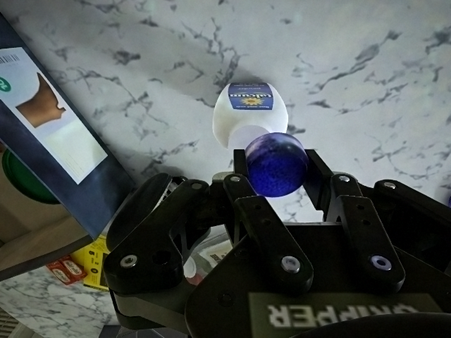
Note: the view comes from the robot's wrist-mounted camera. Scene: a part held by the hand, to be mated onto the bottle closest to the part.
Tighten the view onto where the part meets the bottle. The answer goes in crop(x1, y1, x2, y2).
crop(190, 50, 350, 210)
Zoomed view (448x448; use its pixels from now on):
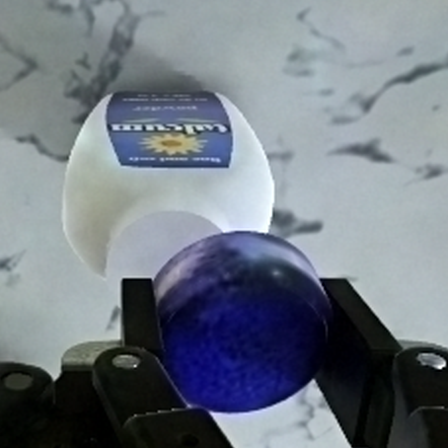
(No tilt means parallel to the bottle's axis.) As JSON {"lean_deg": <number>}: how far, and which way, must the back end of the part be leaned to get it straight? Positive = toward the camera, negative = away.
{"lean_deg": 7}
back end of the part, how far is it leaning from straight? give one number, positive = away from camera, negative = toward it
+7°
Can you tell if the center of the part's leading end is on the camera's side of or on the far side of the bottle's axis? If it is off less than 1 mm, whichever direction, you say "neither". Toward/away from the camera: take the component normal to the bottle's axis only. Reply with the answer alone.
Camera's side
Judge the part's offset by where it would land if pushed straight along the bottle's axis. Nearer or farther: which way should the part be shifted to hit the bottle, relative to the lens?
Farther
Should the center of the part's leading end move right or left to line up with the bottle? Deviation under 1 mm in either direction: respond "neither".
Left
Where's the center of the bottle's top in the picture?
(170, 272)
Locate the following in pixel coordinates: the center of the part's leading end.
(231, 307)
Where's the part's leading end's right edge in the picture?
(320, 293)
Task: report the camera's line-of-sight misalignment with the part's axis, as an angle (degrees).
36°
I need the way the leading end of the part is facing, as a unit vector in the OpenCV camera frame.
[-0.01, -0.59, 0.81]
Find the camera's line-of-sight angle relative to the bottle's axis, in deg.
25°
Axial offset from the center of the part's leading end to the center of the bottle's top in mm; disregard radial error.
36.4 mm
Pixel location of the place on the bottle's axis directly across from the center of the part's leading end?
(173, 337)
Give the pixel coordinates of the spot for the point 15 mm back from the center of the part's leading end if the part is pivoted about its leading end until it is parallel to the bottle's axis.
(238, 340)
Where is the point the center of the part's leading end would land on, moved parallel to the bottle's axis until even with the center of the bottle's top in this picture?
(218, 245)
